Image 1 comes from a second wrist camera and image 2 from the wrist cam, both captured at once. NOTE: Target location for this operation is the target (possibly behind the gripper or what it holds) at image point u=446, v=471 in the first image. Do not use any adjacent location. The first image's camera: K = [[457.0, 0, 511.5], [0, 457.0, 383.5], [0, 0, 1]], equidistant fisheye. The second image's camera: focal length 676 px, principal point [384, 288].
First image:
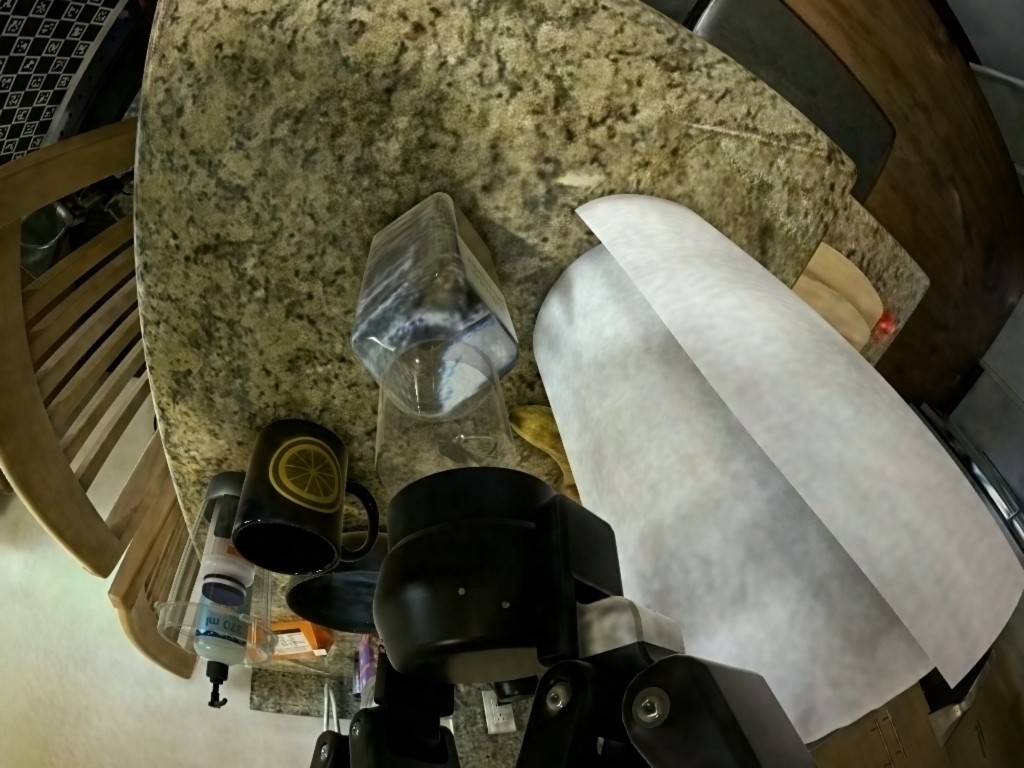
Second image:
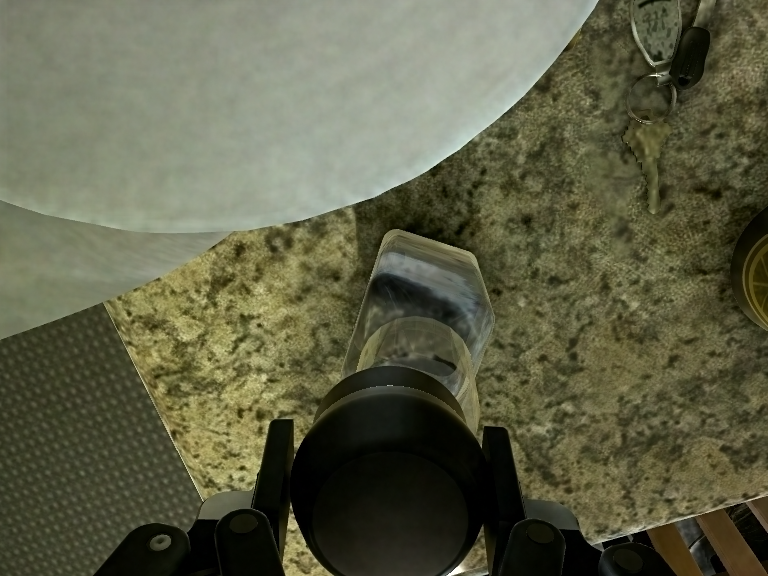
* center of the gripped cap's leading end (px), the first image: [473, 517]
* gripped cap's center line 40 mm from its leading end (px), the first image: [488, 659]
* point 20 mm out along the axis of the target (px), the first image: [451, 526]
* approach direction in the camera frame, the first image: [-0.17, -0.64, 0.75]
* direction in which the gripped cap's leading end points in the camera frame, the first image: [-0.13, -0.68, 0.73]
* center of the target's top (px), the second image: [413, 415]
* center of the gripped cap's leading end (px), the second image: [389, 438]
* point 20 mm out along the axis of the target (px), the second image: [412, 444]
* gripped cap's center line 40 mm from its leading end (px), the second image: [390, 515]
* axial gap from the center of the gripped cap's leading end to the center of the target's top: 20.4 mm
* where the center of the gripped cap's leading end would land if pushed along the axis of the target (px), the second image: [392, 409]
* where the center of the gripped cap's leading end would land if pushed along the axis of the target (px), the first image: [465, 461]
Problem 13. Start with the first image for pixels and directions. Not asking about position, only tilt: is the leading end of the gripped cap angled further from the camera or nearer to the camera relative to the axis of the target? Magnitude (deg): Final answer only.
nearer, 2 deg
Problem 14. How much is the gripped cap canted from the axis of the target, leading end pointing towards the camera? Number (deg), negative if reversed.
2
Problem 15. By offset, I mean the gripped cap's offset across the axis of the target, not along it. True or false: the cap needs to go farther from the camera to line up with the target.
True
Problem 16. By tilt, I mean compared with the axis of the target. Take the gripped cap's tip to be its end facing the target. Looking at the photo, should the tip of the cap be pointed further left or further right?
It should be pointed further left.
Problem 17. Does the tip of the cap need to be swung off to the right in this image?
No.
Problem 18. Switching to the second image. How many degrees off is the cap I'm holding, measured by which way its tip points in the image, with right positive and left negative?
-3°
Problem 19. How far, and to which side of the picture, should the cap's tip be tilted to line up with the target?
3° to the right
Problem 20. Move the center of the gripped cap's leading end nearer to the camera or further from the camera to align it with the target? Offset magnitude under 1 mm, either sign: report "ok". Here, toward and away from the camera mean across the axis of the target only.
further
